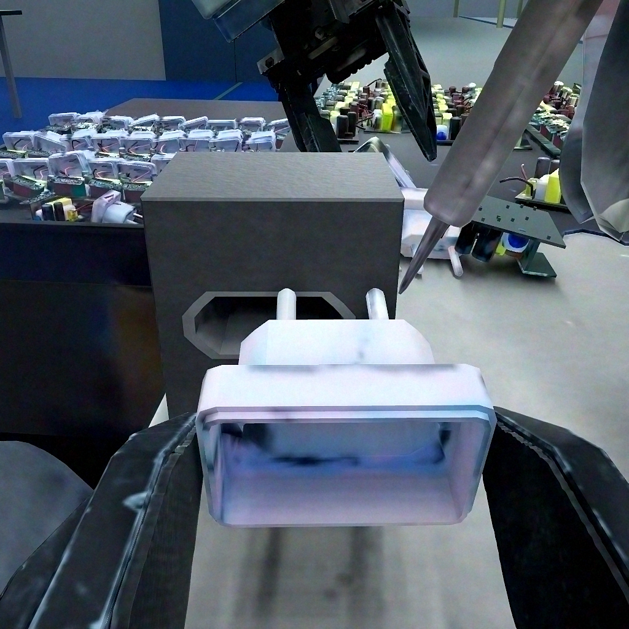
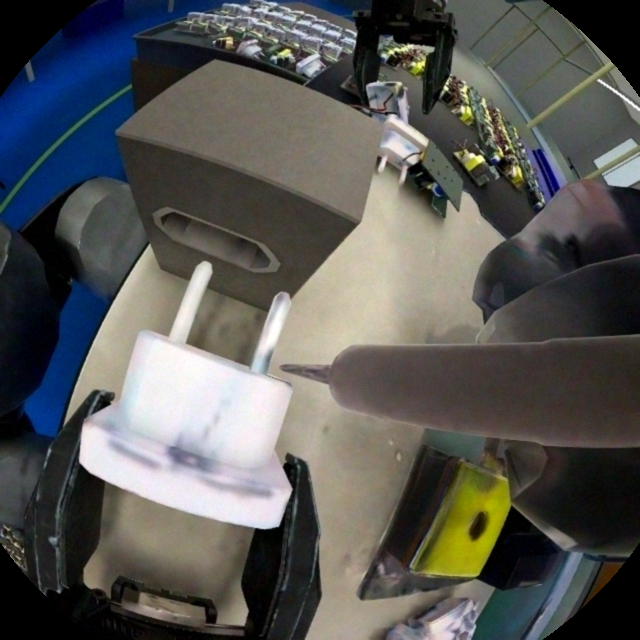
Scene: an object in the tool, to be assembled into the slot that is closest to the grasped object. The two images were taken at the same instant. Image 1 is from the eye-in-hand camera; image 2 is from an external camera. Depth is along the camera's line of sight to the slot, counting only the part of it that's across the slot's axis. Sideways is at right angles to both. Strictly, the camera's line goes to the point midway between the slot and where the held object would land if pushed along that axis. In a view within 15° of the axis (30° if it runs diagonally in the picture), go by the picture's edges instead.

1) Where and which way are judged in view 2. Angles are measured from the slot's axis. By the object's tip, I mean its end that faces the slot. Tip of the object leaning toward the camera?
Yes
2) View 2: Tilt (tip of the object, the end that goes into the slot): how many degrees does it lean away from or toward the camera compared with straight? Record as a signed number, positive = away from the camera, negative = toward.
-9°
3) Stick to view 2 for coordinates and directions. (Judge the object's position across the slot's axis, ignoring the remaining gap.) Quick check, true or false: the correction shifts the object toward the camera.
False
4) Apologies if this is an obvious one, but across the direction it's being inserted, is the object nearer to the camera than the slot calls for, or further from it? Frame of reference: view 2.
nearer
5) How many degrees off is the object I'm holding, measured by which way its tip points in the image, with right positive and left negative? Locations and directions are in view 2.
-2°
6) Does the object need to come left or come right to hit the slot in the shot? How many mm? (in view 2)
Left, 12 mm
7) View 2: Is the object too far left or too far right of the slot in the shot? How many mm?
Right, 12 mm
